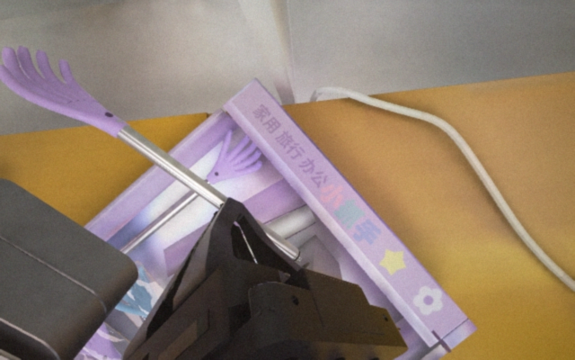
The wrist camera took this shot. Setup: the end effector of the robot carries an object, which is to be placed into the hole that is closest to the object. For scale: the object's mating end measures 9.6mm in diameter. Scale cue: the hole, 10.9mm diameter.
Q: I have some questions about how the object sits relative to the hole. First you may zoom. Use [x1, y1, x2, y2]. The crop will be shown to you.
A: [240, 200, 340, 300]
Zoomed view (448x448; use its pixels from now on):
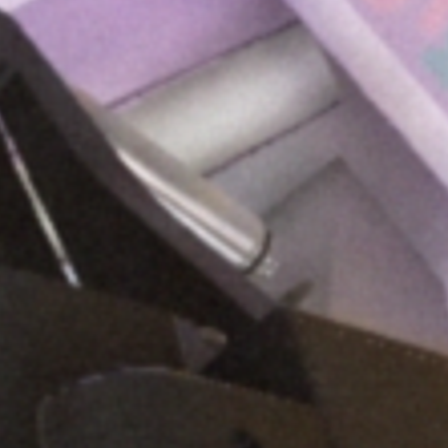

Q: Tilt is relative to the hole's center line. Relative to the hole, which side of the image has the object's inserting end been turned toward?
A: Right

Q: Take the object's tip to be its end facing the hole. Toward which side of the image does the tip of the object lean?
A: Right

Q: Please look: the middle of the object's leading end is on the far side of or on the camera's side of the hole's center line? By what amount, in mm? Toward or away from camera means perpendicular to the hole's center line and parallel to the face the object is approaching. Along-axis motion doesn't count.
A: Unclear from this view: somewhere between 5.0 mm to the camera's side and 6.0 mm to the far side. A closer look or another angle would help.

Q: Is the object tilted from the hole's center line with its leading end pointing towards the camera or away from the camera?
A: Away

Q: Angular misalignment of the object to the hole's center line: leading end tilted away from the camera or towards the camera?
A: Away

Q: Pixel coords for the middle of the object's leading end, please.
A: [275, 267]

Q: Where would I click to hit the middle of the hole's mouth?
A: [286, 303]

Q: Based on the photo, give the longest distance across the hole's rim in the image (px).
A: 69 px

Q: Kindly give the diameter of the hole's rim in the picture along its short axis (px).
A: 18 px

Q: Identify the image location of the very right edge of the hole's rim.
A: [313, 280]

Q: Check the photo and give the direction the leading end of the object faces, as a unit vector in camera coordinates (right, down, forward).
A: [0.76, 0.60, 0.23]

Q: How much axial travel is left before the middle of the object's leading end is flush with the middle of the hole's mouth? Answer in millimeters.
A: 5.3 mm

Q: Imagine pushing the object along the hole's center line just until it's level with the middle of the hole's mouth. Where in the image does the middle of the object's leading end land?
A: [296, 293]

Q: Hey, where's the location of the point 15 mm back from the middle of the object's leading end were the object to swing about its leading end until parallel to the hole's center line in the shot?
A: [216, 193]
